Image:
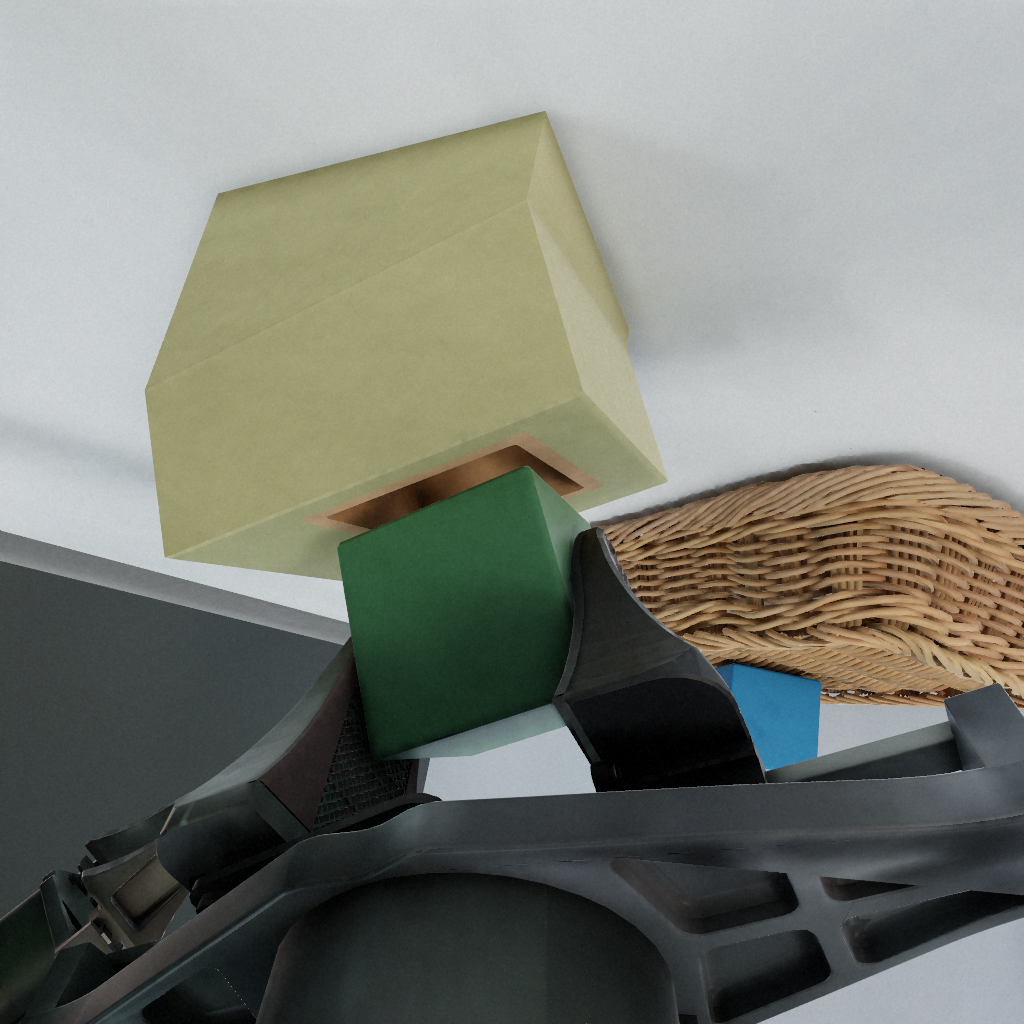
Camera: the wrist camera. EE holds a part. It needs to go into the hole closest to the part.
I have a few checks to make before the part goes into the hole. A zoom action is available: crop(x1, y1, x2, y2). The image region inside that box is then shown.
crop(150, 320, 650, 820)
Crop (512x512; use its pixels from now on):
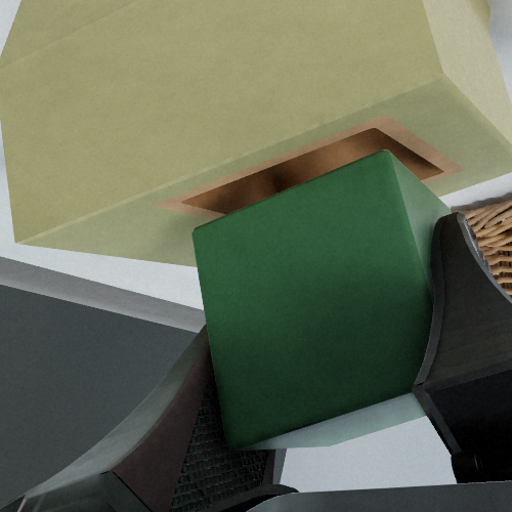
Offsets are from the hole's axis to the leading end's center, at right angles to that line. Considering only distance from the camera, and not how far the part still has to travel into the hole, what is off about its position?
It is too close to the camera
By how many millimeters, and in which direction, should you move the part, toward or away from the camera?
2 mm away from the camera
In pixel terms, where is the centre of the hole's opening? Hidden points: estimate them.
(322, 186)
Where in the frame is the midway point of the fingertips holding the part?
(358, 294)
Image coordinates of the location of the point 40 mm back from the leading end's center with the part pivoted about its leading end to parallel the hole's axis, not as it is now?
(368, 378)
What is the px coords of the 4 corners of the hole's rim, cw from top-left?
(178, 202), (375, 126), (445, 172), (284, 229)
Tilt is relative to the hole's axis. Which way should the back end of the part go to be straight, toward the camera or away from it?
Away from the camera, by 7°.
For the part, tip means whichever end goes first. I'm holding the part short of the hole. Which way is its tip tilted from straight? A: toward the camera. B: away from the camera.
B
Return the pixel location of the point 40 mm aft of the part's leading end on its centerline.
(371, 375)
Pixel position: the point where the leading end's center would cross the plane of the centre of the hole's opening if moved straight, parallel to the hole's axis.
(322, 183)
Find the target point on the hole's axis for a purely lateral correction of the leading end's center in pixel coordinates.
(330, 219)
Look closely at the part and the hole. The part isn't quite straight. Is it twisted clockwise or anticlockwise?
clockwise
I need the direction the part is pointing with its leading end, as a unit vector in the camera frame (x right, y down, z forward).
[-0.26, -0.89, 0.38]
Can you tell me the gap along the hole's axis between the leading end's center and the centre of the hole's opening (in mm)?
9 mm
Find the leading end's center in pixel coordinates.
(330, 216)
